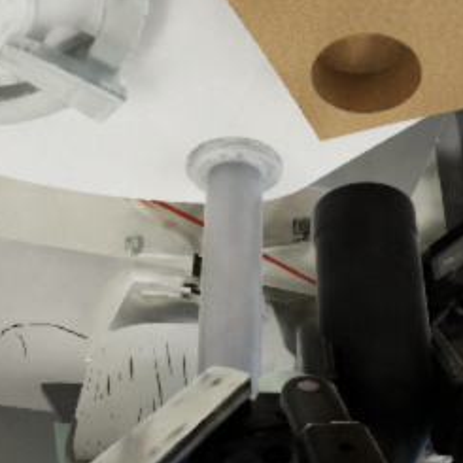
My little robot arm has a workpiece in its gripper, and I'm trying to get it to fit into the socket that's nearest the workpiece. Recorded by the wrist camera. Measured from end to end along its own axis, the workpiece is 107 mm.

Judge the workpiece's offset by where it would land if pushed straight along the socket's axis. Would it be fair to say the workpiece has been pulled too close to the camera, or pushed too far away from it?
pushed

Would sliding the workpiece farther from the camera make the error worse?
Yes
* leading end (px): (363,209)
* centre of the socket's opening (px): (366,75)
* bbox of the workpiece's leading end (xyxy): [312, 178, 413, 235]
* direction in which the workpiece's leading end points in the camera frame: [0.00, -0.96, 0.29]
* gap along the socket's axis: 34.5 mm
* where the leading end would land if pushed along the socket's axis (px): (354,126)
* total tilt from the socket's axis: 0 degrees
